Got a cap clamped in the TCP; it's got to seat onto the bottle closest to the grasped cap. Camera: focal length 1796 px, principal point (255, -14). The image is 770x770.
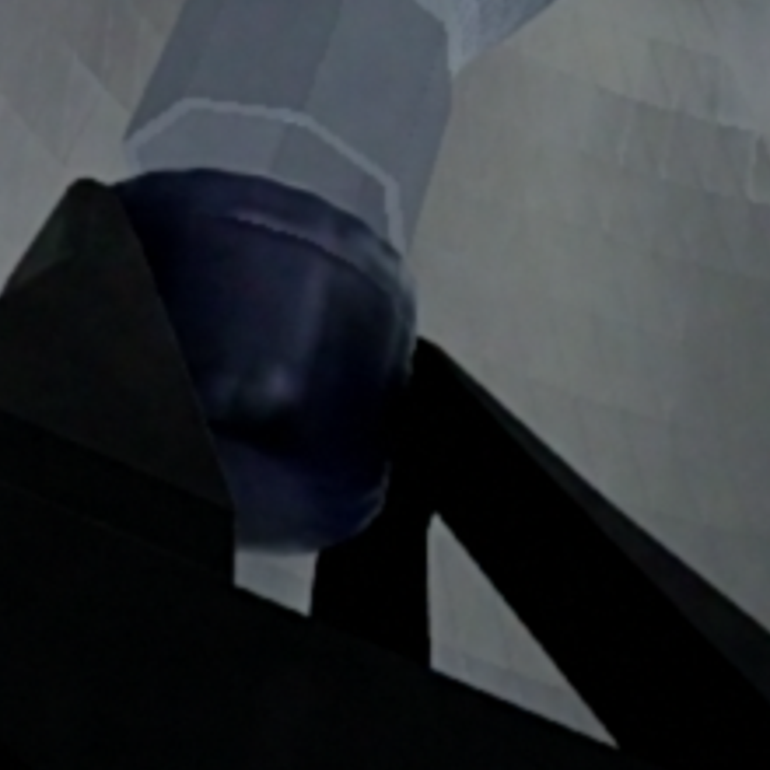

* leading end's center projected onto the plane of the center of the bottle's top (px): (257, 233)
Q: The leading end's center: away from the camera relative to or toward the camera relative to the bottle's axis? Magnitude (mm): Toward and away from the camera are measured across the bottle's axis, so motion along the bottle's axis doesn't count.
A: 5.4 mm away
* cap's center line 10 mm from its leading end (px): (225, 346)
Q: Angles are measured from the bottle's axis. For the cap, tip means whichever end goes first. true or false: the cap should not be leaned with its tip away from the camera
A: false
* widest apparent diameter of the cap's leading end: 340 px
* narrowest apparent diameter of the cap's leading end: 173 px
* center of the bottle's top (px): (264, 200)
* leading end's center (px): (248, 256)
